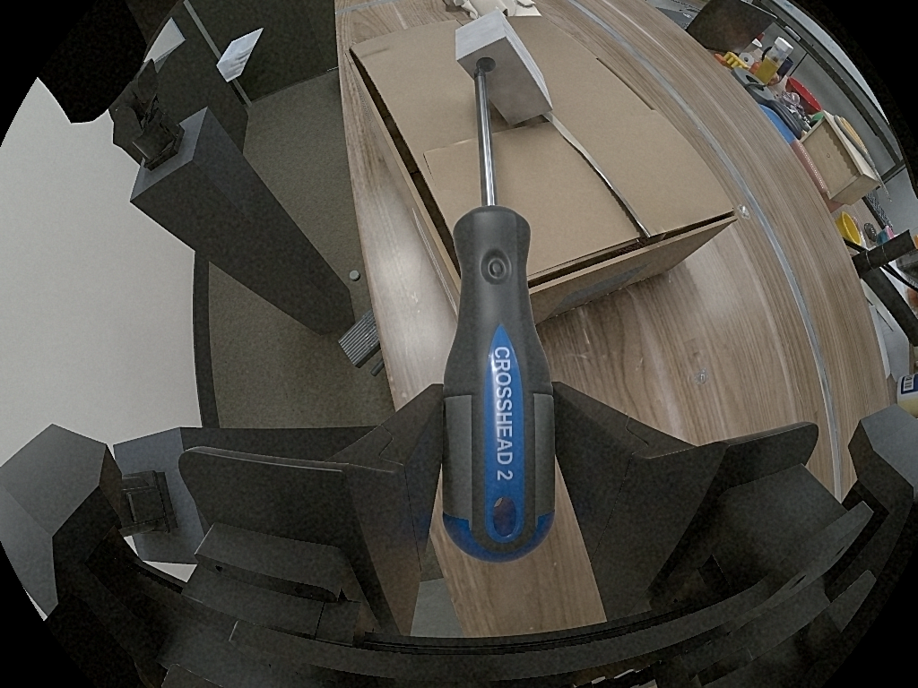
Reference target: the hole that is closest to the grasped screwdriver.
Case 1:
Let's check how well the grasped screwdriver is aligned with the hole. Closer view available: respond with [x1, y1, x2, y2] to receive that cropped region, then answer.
[420, 10, 520, 110]
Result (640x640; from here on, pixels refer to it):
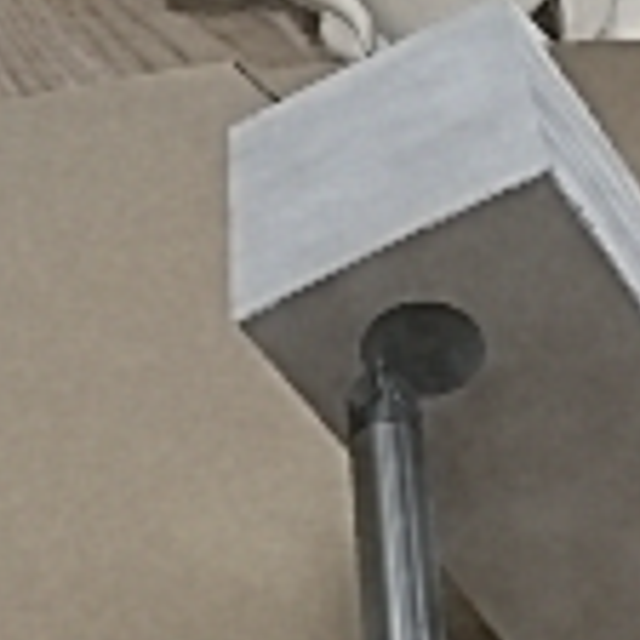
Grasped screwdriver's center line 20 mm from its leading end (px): (390, 489)
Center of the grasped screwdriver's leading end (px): (379, 367)
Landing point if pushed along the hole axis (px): (377, 350)
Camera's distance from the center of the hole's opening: 20.4 cm
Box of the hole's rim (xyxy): [359, 300, 485, 397]

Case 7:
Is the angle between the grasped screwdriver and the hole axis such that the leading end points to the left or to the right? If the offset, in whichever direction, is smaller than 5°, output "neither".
neither
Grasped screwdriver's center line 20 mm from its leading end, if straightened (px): (391, 491)
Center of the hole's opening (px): (422, 349)
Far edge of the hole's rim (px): (427, 397)
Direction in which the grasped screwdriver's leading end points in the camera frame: [-0.01, -0.97, 0.23]
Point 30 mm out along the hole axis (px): (445, 539)
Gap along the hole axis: 3.0 mm
